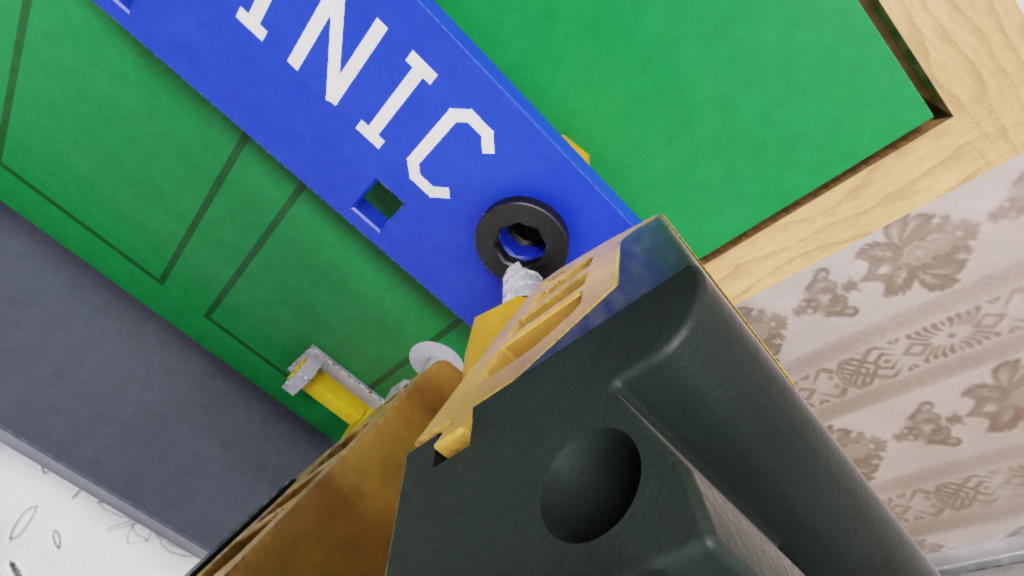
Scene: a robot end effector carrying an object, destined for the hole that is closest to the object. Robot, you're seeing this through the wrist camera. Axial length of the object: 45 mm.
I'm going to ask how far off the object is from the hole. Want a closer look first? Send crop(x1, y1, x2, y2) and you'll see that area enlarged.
crop(460, 180, 600, 320)
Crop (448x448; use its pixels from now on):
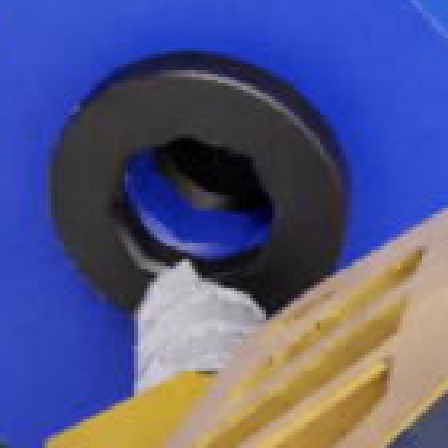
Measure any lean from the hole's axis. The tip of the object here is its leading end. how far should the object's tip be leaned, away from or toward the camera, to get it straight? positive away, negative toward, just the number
-8°
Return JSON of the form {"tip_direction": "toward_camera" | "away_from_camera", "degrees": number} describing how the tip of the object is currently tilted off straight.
{"tip_direction": "away_from_camera", "degrees": 8}
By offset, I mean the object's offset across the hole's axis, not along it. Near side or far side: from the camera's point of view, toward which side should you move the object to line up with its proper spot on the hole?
Near side
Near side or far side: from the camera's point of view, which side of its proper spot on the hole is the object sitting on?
Far side
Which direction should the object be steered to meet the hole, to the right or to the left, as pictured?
It should be steered to the left.
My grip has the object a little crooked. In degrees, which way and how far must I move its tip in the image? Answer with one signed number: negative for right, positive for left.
-12°
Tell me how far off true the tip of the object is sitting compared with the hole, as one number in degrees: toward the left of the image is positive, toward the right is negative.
12°
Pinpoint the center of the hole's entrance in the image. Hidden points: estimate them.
(193, 213)
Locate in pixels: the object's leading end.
(199, 311)
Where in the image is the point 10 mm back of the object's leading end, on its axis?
(203, 379)
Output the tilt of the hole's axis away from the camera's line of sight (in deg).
33°
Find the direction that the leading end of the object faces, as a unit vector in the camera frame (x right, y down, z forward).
[-0.01, -0.53, 0.85]
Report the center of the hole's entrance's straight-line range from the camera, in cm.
12.9 cm
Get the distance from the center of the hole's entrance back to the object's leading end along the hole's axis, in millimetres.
2.3 mm
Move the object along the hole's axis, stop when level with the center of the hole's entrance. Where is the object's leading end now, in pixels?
(205, 295)
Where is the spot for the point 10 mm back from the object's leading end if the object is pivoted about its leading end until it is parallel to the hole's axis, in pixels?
(170, 385)
